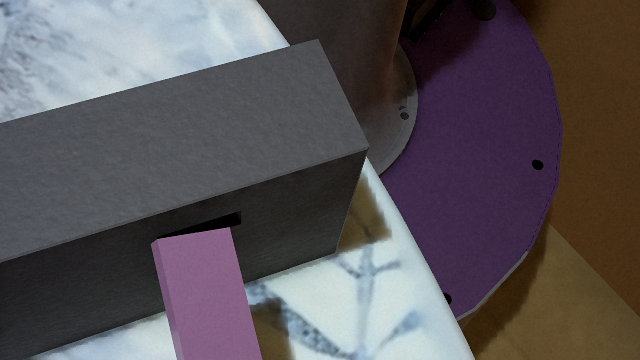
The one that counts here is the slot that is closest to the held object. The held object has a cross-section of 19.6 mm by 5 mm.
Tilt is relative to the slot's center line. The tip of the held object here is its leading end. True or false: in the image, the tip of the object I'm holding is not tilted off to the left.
True
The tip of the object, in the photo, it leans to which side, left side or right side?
right
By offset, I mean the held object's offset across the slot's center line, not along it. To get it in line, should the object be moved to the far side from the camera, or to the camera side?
To the far side from the camera, 14.6 mm.
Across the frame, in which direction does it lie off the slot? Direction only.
left
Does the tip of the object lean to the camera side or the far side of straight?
It leans to the camera side, by 12°.
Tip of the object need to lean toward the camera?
No
